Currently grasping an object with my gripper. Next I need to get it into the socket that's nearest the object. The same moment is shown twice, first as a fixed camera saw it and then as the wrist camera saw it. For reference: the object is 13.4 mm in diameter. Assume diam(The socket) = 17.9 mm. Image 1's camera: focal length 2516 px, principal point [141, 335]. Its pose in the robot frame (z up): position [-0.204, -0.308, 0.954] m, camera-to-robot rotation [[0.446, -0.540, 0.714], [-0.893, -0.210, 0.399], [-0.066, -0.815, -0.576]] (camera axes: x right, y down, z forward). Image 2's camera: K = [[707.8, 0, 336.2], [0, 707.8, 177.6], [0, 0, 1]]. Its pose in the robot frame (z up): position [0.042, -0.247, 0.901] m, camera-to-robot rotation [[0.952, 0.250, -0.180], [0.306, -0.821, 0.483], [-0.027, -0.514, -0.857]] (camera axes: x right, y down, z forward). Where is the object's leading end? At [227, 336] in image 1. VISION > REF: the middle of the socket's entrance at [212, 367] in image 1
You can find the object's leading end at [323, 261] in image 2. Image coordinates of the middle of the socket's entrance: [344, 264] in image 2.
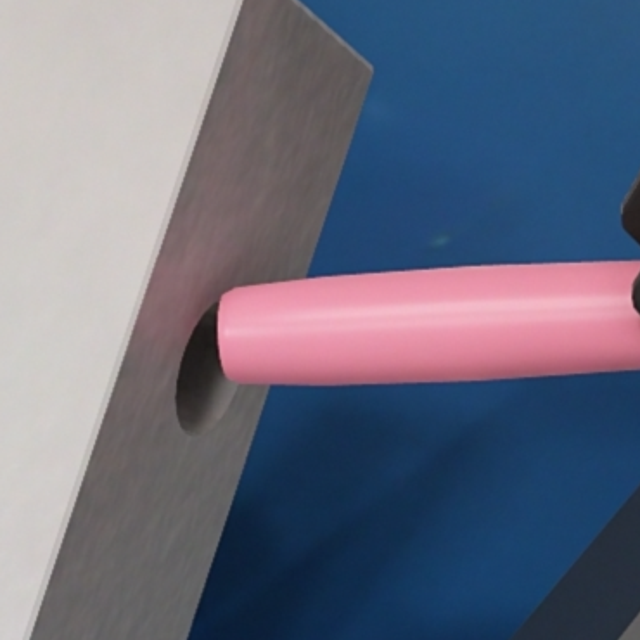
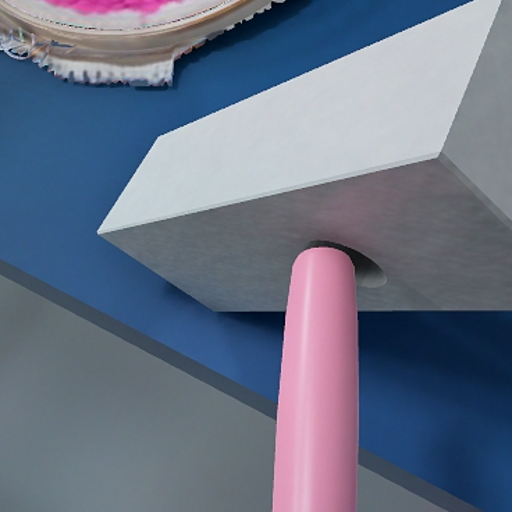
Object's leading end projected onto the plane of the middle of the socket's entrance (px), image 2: [332, 244]
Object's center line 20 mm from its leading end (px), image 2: [320, 360]

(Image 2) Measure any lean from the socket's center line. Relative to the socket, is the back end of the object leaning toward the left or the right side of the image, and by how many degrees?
Toward the right side, 19 degrees
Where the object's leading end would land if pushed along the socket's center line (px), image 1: [198, 327]

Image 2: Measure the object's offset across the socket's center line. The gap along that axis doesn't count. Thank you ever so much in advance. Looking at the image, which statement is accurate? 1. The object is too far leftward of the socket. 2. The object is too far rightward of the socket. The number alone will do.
1

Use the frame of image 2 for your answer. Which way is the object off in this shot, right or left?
It's off to the left.
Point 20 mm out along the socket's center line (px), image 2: [305, 354]
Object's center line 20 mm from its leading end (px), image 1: [390, 327]

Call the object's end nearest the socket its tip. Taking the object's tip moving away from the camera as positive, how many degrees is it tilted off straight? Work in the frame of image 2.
11°

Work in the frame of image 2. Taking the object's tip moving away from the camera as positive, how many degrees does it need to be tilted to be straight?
-11°
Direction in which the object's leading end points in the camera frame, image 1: [-0.97, 0.05, 0.24]

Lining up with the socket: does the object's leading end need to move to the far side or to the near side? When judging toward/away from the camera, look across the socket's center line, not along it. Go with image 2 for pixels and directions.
Far side

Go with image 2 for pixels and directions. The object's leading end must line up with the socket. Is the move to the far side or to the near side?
Far side

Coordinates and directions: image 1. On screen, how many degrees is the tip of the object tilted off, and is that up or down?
19°, down
